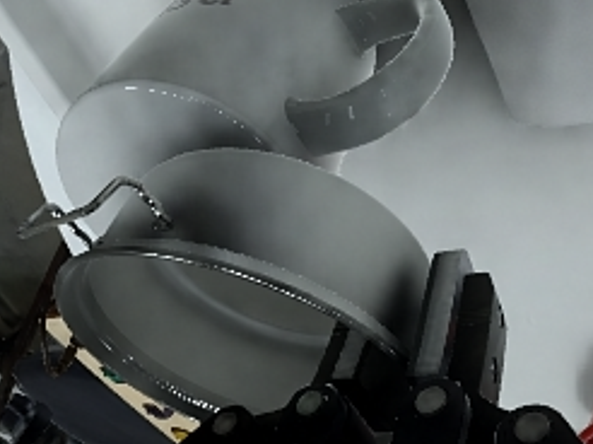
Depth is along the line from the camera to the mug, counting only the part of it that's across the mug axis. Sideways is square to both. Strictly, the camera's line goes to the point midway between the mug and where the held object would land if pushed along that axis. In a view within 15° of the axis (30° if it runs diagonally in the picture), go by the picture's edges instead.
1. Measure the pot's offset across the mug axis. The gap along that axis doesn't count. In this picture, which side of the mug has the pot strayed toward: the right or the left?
It has strayed toward the right.
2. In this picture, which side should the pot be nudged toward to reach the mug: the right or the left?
It should be nudged toward the left.
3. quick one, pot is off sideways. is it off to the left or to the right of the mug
to the right
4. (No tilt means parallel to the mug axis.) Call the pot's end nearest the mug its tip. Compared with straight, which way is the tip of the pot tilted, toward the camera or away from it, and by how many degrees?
Toward the camera, 5°
